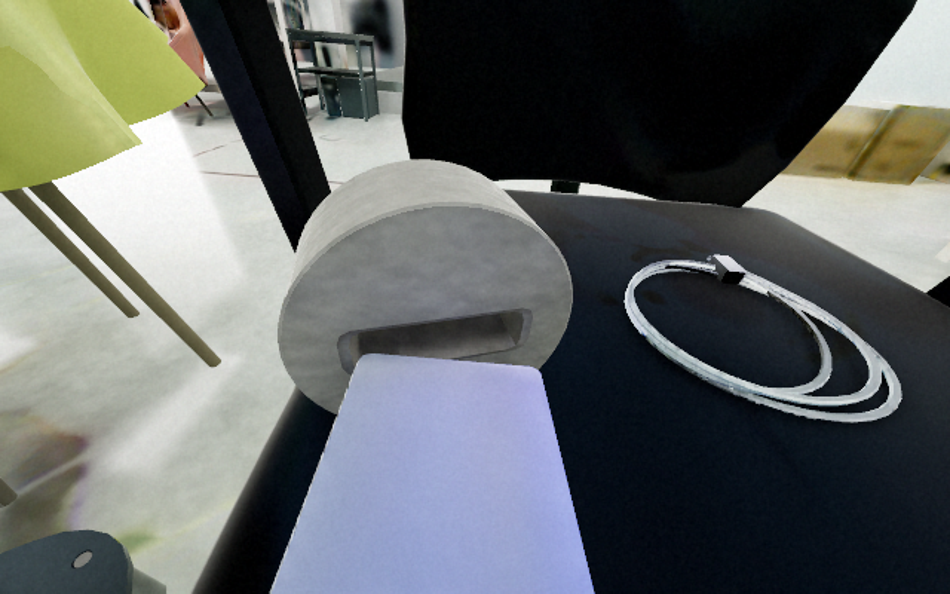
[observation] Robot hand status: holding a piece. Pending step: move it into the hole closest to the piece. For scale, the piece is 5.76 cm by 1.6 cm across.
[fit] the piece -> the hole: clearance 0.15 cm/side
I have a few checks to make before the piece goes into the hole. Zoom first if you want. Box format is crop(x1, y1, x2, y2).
crop(290, 184, 700, 594)
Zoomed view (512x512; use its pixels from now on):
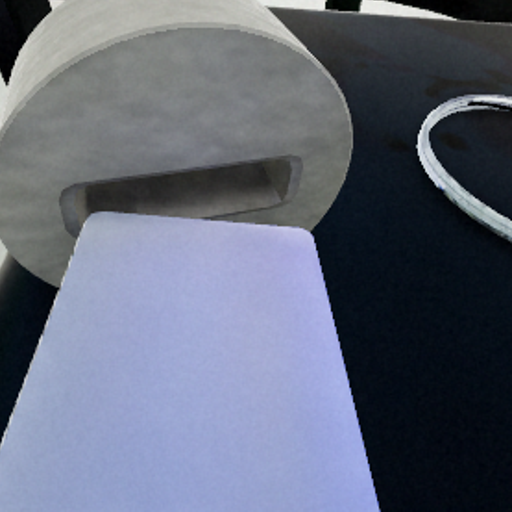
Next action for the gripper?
Tilt the piece's back end 14° right and 6° to the far side, pivoting on its leading end. Twist it 4° counterclockwise, as seen from its back end. Move the piece 1.6 mm to the near side. Then slide it straight in.
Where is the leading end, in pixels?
(201, 235)
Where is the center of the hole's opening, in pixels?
(190, 196)
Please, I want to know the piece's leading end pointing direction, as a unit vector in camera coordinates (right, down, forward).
[-0.02, -0.56, 0.83]
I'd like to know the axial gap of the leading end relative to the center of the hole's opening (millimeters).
12.8 mm
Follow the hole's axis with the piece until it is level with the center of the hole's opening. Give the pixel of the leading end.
(191, 200)
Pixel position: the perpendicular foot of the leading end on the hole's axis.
(200, 231)
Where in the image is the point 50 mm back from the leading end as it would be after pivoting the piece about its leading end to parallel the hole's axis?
(267, 463)
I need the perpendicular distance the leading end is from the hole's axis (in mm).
1.6 mm
